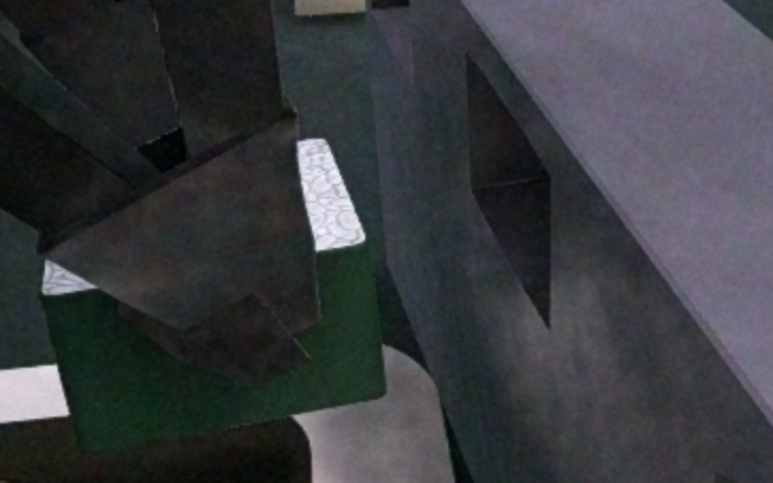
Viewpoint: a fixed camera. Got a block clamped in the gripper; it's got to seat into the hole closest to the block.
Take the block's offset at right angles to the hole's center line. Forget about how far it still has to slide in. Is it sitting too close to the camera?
No
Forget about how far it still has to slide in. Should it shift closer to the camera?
Yes
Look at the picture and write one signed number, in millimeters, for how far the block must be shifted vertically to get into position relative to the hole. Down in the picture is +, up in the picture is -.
-6.4 mm
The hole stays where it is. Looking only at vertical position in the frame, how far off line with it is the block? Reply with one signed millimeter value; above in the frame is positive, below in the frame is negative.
-6.4 mm
